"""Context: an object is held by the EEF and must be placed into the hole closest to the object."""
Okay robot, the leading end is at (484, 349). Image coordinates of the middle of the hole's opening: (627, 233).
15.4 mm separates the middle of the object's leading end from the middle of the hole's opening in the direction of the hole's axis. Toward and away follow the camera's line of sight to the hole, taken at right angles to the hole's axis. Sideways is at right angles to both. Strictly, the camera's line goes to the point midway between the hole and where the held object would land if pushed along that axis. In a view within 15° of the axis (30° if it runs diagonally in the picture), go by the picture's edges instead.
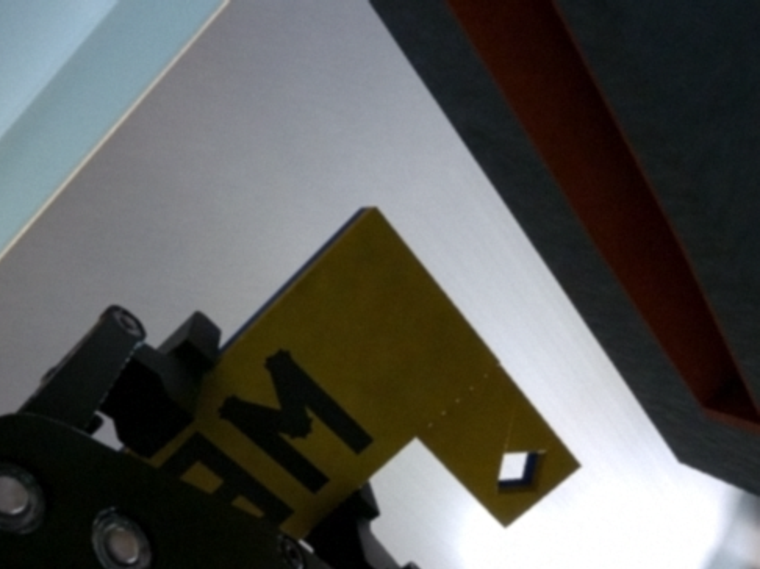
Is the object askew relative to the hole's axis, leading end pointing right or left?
Right
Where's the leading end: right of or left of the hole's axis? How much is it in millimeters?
Left, 3.1 mm
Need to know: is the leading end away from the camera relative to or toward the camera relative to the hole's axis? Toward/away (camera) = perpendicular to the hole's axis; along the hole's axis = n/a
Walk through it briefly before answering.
Leading end at (484, 349), hole at (627, 233)
Gap along the axis ≈ 15.4 mm
Pushed straight in, it lands at (535, 298)
Its miss has a component of 103.2 px away from the camera
Scale that way ≈ 2.97 px/mm
Offset = 103.2 / 2.97 = 34.7 mm
Final answer: Away
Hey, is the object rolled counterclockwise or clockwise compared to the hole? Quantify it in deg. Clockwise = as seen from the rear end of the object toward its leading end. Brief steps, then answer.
Across its leading end, its midline runs from (369, 206) to (573, 459)
Matched to the hole, that would run from (371, 206) to (570, 457)
So it's rolled about 1° counterclockwise
Final answer: Counterclockwise, 1°
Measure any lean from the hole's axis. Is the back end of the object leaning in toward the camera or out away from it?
away
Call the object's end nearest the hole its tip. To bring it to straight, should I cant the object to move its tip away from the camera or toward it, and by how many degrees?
Tip away from the camera, 3°
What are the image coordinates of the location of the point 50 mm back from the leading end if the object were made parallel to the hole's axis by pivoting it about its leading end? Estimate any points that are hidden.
(325, 509)
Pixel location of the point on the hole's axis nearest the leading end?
(549, 311)
